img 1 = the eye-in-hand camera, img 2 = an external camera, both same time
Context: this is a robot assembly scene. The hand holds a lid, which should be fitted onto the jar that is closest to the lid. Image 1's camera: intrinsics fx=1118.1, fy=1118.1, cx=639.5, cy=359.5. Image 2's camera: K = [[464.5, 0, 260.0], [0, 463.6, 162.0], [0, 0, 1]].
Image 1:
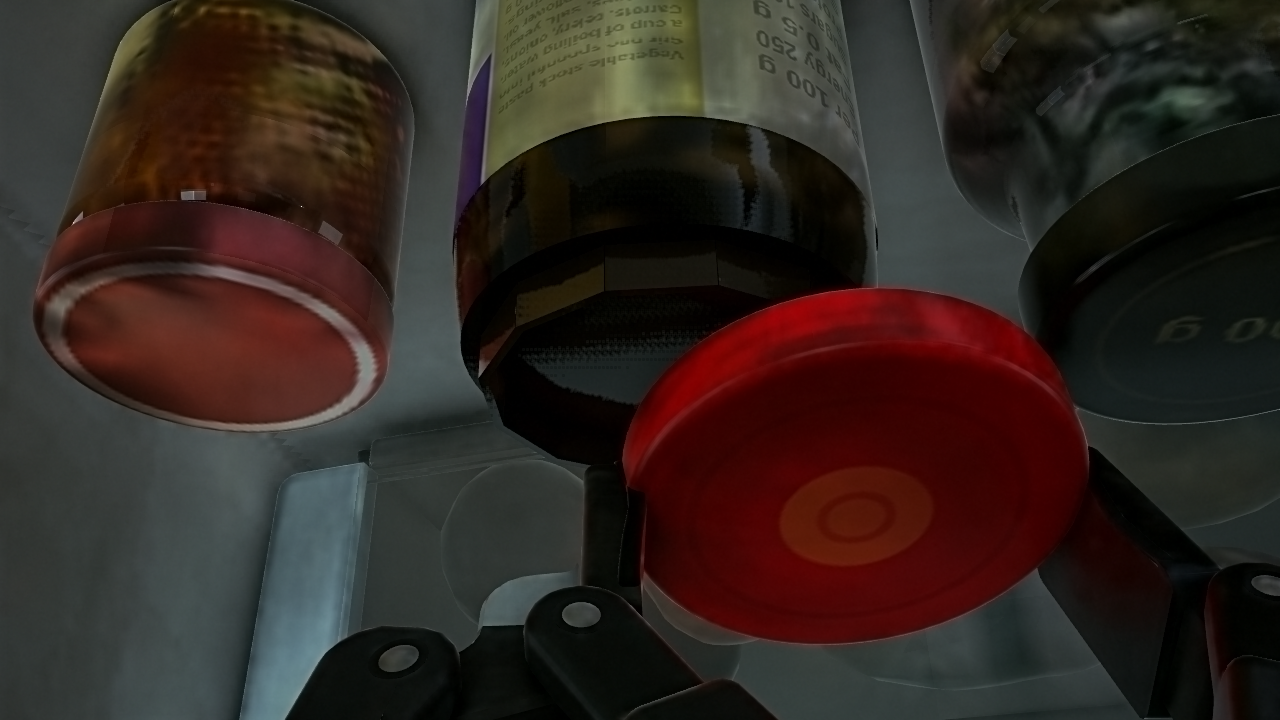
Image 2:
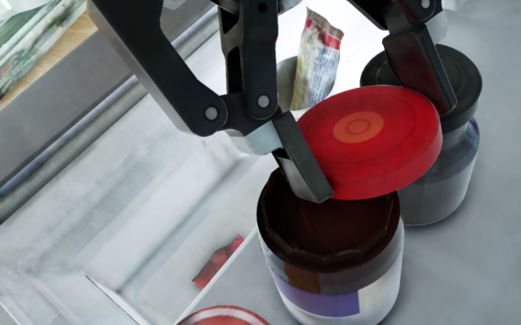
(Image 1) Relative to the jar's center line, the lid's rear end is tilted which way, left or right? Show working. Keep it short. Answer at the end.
Leading end at [842, 459]
10 mm back along its center line: [854, 512]
If it were straight, that would be at [851, 523]
The difference has a component of 3.3 px right
At about 7.28 px/mm, that's 3.3 / 7.28 = 0.5 mm
Its rear end leans asin(0.5 / 10) = 3° that way, so its leading end points left
Answer: right
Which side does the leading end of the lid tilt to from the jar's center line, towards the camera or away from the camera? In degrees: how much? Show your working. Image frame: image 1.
If it were straight, the lid would be seen about 64° from end-on
It's seen about 48° from end-on
Its rear end leans 64 - 48 = 16° towards the camera, so its leading end points away from the camera
Answer: 16° away
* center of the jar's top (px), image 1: [668, 395]
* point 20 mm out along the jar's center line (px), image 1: [673, 516]
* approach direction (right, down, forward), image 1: [-0.02, -0.85, 0.53]
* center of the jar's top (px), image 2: [324, 198]
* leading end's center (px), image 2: [363, 146]
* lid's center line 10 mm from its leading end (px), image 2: [358, 128]
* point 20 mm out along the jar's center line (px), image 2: [320, 171]
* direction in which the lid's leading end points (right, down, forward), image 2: [0.33, 0.74, 0.59]
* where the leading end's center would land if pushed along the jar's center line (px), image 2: [363, 163]
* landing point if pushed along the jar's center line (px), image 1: [833, 385]
